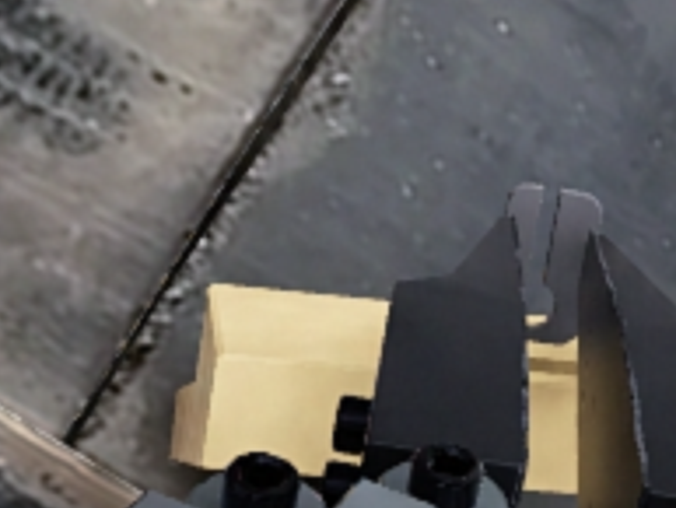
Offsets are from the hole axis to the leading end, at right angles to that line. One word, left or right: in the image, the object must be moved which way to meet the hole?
right

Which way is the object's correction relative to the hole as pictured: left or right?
Right

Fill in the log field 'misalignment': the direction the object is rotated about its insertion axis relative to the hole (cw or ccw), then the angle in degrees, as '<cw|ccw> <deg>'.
cw 12.1

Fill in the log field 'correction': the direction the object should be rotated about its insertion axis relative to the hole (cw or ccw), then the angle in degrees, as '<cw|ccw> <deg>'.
ccw 12.1

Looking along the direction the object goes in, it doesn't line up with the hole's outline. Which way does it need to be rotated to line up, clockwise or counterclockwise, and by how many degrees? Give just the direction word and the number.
counterclockwise 12.1

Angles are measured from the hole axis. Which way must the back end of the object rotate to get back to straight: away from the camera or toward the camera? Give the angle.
Away from the camera, 4.3°

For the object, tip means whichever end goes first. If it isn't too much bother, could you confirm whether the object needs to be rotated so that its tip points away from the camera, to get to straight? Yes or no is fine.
No
